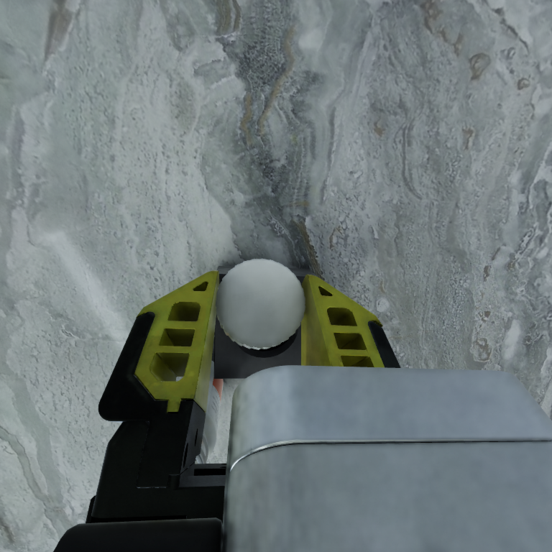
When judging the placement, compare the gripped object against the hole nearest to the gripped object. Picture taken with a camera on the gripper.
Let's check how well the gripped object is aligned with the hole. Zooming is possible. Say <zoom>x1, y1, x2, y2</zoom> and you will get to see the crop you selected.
<zoom>120, 160, 370, 410</zoom>
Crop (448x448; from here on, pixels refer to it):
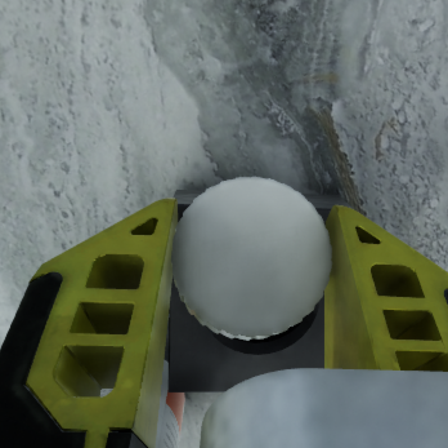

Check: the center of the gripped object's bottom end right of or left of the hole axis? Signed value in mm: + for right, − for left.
-1.8

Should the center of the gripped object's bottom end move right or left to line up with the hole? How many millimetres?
Right, 1.8 mm

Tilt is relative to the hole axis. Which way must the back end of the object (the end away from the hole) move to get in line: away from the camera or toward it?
Away from the camera

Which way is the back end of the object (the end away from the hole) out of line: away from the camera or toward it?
Toward it

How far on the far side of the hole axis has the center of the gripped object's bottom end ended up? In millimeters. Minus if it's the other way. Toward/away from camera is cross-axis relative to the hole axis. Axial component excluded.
-24.3

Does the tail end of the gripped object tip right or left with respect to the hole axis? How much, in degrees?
Right, 6 degrees
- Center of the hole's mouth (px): [260, 298]
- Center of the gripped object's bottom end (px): [248, 263]
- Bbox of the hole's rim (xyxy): [199, 239, 319, 354]
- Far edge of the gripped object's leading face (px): [264, 338]
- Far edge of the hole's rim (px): [268, 353]
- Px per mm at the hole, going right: 2.9
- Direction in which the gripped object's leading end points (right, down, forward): [-0.14, 0.26, 0.96]
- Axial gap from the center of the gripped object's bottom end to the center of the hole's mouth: 32.8 mm
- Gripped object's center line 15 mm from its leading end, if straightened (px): [251, 281]
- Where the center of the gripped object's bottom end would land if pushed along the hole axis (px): [244, 232]
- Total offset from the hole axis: 24.4 mm
